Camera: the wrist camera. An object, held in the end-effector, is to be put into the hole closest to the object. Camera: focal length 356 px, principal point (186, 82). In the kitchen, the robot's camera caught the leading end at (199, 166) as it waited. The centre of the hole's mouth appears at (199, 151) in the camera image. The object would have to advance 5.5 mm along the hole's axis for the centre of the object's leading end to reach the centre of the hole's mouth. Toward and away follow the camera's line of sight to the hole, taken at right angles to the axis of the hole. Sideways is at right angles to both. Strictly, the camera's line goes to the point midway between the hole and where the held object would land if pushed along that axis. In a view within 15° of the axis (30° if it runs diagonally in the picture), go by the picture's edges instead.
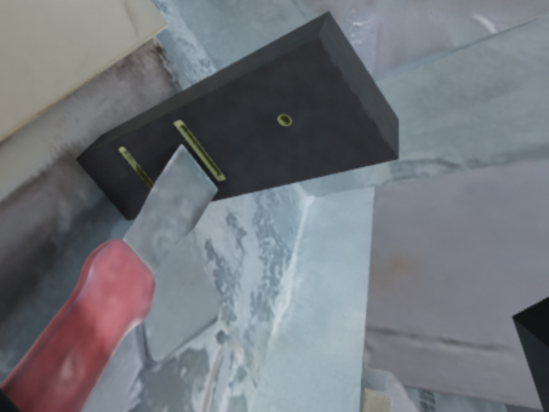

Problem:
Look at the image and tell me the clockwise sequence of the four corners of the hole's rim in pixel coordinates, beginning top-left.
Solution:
(177, 127), (183, 124), (222, 175), (215, 177)
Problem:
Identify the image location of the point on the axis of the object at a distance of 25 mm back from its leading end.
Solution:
(175, 203)
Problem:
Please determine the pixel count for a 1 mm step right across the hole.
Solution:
2.0
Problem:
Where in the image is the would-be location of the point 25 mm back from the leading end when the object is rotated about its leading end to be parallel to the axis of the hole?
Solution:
(175, 204)
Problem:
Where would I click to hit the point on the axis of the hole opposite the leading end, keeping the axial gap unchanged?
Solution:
(195, 158)
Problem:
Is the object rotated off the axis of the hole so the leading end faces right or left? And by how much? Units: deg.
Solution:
1 deg right
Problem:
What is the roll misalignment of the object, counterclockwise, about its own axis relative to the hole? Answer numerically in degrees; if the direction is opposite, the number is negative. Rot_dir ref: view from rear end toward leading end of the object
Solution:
3
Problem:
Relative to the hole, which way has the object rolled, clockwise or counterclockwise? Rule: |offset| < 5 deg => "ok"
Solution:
ok
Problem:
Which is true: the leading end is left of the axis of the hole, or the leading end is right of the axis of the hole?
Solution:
Right
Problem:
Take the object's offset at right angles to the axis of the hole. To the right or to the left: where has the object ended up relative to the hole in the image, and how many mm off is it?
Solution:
To the right, 4.0 mm
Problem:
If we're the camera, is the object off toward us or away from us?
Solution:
away from us
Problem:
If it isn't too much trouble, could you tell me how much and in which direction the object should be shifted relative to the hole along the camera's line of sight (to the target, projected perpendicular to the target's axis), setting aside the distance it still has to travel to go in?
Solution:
3.0 mm toward the camera
